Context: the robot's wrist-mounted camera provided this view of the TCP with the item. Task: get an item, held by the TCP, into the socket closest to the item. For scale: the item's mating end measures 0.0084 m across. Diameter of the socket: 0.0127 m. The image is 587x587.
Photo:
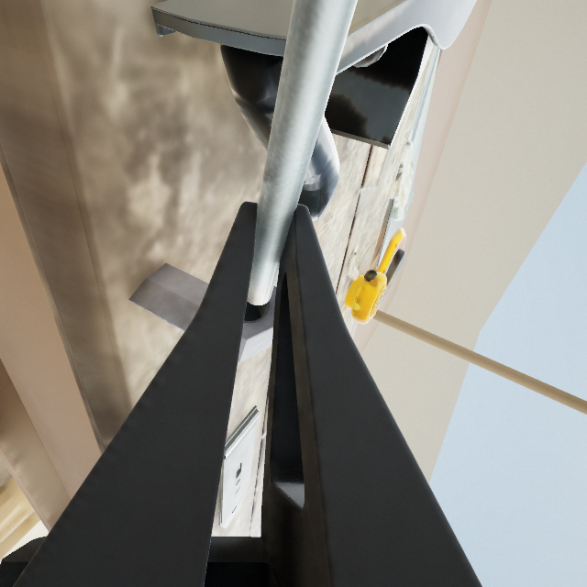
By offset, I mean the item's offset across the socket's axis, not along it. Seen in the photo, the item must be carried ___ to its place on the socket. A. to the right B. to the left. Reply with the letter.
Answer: B
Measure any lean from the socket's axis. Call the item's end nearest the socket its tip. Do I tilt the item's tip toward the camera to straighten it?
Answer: No.
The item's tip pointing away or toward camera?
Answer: toward
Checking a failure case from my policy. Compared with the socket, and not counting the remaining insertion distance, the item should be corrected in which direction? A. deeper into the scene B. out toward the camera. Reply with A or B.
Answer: A
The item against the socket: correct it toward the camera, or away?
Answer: away
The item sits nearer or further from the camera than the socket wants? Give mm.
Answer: Nearer, 1.7 mm.
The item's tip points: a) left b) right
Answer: b
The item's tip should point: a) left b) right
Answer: a
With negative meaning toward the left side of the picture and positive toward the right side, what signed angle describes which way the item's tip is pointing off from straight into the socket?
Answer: +2°
